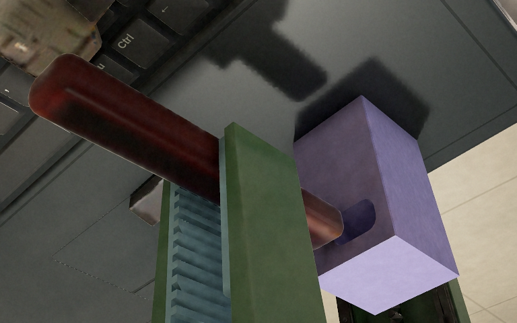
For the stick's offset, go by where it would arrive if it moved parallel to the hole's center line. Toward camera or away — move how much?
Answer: 3 mm toward the camera.
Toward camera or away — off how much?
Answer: 3 mm away from the camera.
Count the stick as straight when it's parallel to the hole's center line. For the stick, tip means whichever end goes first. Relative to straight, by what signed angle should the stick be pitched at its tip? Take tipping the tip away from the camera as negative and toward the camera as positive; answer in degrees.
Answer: +2°
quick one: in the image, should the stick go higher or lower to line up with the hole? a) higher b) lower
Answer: a
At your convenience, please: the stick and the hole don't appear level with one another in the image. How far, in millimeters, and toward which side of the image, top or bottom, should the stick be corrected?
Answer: Toward the top, 7 mm
